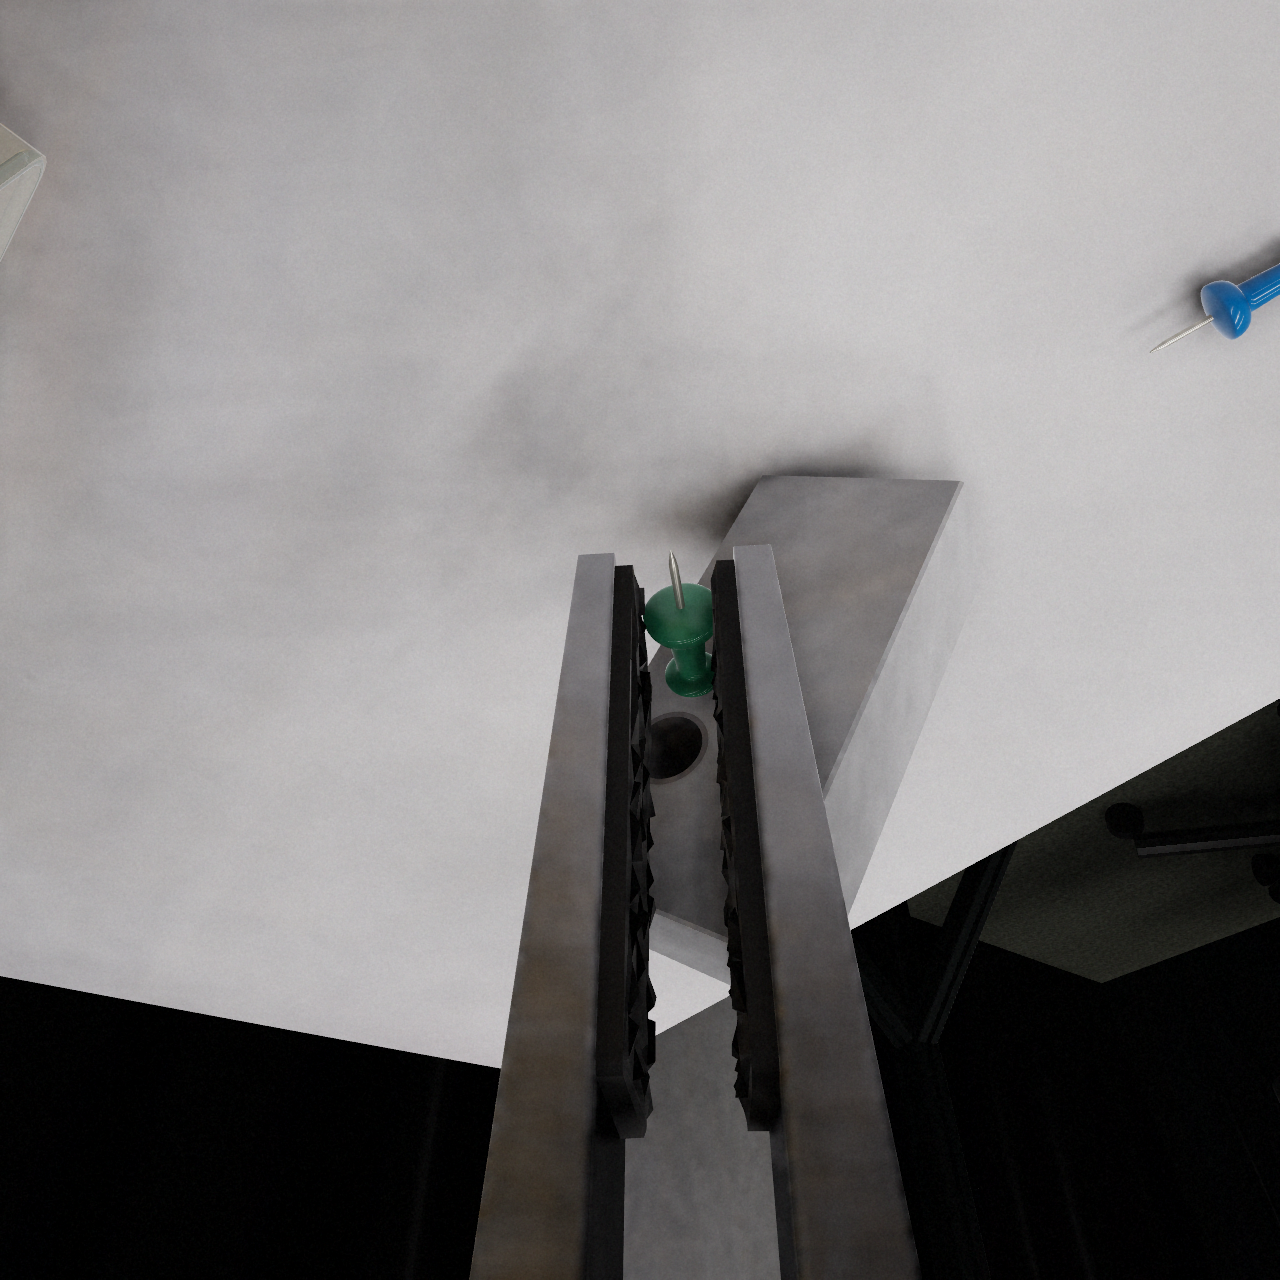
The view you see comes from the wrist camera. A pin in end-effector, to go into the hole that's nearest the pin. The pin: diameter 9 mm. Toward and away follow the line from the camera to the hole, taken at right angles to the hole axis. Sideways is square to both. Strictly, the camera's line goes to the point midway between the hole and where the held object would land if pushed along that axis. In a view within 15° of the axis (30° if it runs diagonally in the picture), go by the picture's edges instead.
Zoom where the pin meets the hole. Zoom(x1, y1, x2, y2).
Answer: zoom(510, 460, 930, 880)
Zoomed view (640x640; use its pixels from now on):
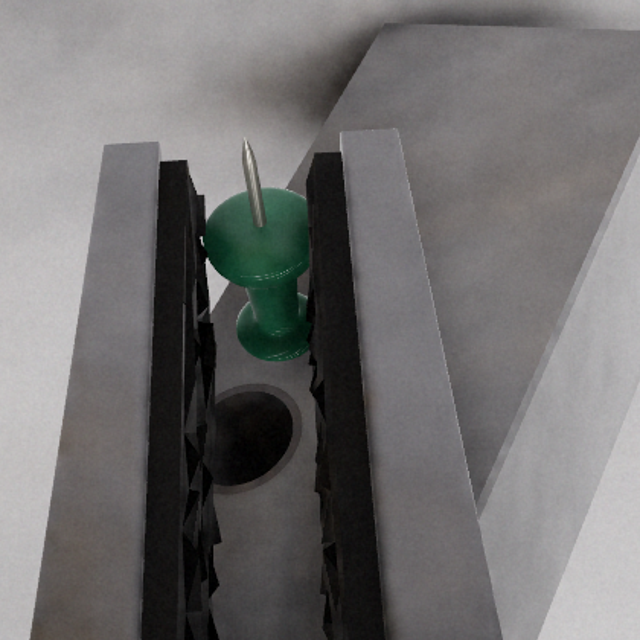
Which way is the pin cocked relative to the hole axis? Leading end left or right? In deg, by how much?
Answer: 11.1 degrees left
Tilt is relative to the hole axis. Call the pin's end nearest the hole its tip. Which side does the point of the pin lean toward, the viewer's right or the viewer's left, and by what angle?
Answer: The viewer's left, 11.1°
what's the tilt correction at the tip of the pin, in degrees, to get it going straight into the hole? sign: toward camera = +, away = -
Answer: +8.9°
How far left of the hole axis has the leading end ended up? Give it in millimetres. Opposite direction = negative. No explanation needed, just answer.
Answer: -8
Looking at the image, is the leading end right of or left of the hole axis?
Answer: Right
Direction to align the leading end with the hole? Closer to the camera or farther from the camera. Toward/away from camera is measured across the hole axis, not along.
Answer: Farther
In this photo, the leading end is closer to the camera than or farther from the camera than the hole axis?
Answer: Closer
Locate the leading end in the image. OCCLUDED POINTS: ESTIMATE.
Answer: (279, 328)
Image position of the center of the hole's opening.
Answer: (240, 437)
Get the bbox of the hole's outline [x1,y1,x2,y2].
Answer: [189, 391, 292, 485]
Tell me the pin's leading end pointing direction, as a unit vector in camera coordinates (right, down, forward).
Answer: [0.16, 0.63, 0.76]
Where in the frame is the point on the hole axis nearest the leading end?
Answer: (176, 342)
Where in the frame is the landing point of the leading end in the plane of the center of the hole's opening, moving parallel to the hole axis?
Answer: (336, 427)
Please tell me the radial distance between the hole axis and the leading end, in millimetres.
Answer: 9
